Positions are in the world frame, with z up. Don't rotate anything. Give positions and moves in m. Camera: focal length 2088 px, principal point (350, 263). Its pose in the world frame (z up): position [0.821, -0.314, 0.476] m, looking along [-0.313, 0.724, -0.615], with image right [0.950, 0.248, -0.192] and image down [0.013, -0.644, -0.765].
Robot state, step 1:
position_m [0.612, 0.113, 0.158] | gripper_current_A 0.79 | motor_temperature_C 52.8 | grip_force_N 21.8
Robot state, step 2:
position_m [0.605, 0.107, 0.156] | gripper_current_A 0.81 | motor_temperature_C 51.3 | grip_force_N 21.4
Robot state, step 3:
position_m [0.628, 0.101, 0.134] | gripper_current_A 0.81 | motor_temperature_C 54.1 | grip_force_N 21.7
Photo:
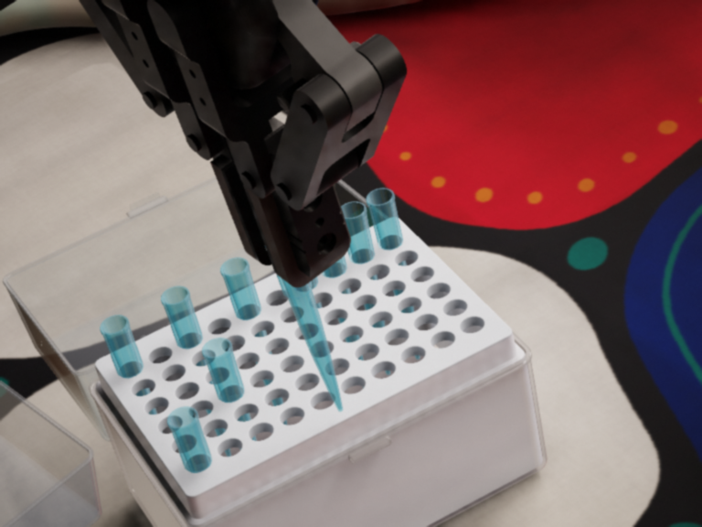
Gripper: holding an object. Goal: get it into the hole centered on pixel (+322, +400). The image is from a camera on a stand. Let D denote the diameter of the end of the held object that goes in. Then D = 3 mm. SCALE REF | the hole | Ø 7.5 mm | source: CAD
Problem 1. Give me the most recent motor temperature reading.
54.1 C
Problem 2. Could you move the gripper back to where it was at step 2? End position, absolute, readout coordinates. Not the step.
[0.605, 0.107, 0.156]
